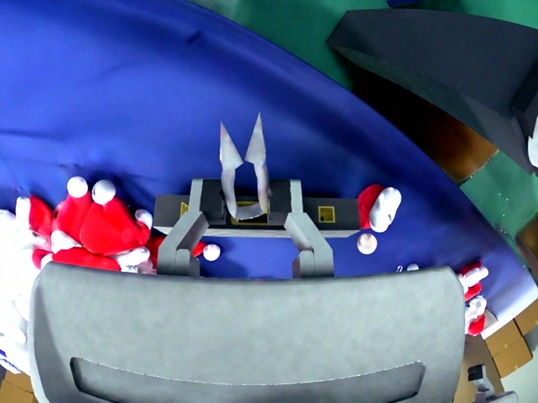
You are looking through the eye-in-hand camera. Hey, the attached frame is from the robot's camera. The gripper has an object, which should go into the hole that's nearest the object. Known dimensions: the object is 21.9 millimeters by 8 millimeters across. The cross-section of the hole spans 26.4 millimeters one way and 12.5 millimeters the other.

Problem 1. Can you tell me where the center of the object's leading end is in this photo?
(248, 212)
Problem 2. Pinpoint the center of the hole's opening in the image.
(256, 213)
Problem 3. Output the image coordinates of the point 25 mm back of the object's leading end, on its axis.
(247, 200)
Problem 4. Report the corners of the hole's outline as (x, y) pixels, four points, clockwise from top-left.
(236, 203), (277, 204), (277, 223), (235, 222)
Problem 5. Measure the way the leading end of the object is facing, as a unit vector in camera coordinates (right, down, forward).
[-0.05, 0.31, 0.95]
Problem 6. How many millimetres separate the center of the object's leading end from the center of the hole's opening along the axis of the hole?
Can't tell exactly when looking along the axis: about 0 to 17 mm. A look from the side would help.
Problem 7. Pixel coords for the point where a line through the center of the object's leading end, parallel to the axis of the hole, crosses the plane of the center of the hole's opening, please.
(248, 213)
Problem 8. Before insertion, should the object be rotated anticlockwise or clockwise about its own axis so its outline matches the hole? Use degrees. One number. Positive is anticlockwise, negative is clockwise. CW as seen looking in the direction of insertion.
-11
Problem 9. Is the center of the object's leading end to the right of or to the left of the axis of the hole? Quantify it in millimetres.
5.2 mm left
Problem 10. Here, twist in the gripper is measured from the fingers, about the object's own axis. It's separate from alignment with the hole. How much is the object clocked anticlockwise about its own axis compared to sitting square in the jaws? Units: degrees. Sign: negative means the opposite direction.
11
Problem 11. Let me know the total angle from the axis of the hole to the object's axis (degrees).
1
